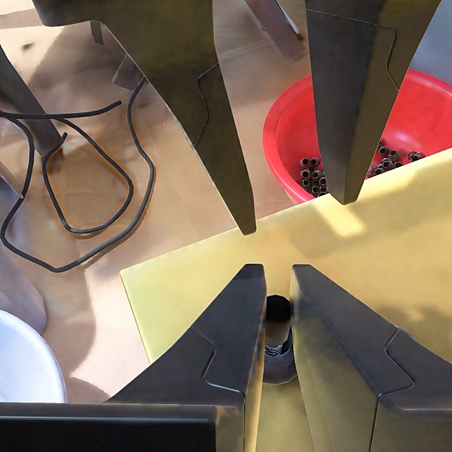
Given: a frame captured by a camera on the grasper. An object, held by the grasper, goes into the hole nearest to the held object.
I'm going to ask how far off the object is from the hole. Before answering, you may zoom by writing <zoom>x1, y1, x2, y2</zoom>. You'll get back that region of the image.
<zoom>230, 280, 330, 380</zoom>
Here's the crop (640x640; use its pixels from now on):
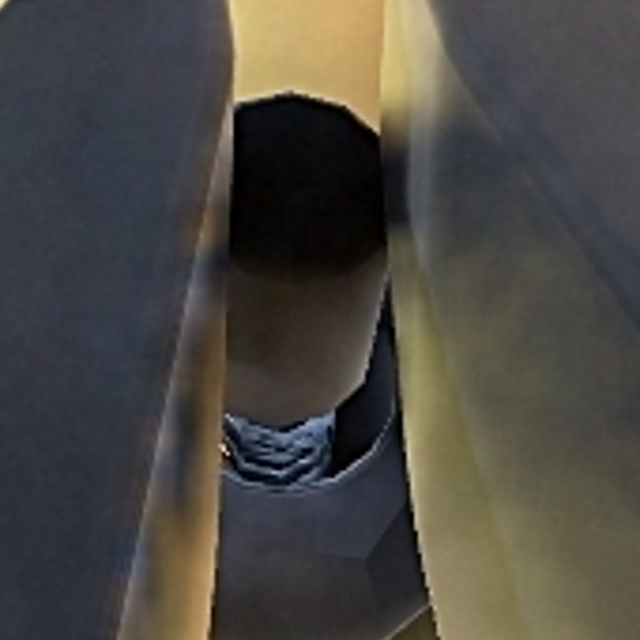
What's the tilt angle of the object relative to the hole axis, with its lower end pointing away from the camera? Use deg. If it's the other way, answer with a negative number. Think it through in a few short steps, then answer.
If it were straight, the object would be seen about 23° from end-on
It's seen about 26° from end-on
Its top leans 26 - 23 = 3° away from the camera, so its lower end points towards the camera
Final answer: -3
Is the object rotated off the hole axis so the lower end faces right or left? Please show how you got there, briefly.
Lower end at (272, 337)
10 mm back along its center line: (289, 216)
If it were straight, that would be at (279, 225)
The difference has a component of 9.8 px right
At about 28.05 px/mm, that's 9.8 / 28.05 = 0.3 mm
Its top leans asin(0.3 / 10) = 2° that way, so its lower end points left
Final answer: Left
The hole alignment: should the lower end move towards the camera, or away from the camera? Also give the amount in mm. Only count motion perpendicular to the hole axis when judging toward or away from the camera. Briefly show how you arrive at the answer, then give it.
Lower end at (272, 337), hole at (281, 373)
Gap along the axis ≈ 4.2 mm
Pushed straight in, it lands at (269, 381)
Its miss has a component of 8.8 px towards the camera
Scale that way ≈ 23.91 px/mm
Offset = 8.8 / 23.91 = 0.4 mm
Final answer: 0.4 mm away
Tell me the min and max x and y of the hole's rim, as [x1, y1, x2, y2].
[166, 265, 394, 485]
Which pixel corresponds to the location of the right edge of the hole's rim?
(397, 384)
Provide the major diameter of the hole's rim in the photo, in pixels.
231
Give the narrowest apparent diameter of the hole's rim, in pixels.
215
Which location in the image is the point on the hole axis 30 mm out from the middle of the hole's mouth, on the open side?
(307, 2)
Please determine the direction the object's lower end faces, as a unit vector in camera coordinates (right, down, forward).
[0.01, 0.61, 0.79]
